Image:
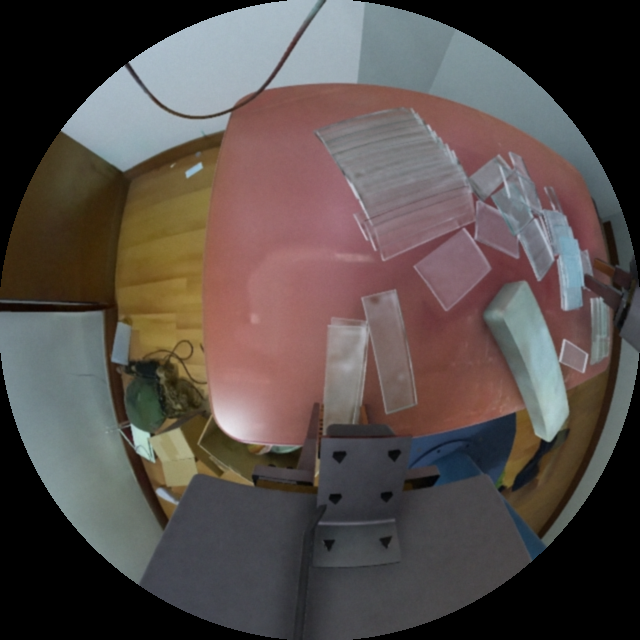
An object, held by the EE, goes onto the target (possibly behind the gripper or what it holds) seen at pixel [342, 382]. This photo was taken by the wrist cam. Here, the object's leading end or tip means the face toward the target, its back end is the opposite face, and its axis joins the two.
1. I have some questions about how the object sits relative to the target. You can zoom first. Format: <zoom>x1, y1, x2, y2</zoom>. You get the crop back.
<zoom>170, 250, 420, 500</zoom>
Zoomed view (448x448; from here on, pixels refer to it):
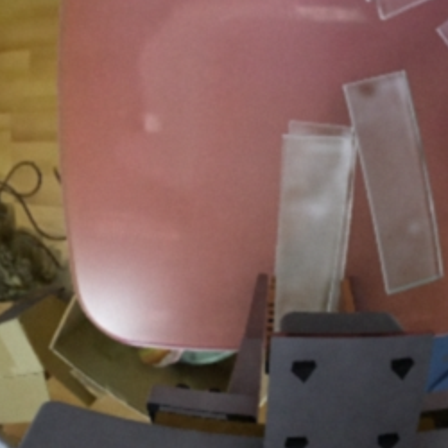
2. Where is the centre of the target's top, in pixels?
(309, 237)
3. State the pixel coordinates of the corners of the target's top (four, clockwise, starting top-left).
(289, 119), (354, 125), (325, 337), (266, 332)
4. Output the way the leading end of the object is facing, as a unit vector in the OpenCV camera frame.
[0.03, -0.14, 0.99]
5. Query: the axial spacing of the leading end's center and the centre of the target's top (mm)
8.2 mm
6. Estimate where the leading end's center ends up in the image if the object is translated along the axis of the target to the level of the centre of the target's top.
(309, 248)
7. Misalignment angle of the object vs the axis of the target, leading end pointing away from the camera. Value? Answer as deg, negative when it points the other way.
-7
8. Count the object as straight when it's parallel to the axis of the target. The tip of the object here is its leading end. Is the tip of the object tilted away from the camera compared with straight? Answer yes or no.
no
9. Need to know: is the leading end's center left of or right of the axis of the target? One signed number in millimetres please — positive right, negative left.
-0.8
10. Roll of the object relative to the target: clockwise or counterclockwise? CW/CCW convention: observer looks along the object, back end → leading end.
counterclockwise
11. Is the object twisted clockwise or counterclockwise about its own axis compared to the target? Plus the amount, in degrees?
counterclockwise, 3°
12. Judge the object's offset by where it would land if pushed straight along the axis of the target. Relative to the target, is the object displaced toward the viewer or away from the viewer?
Away from the viewer
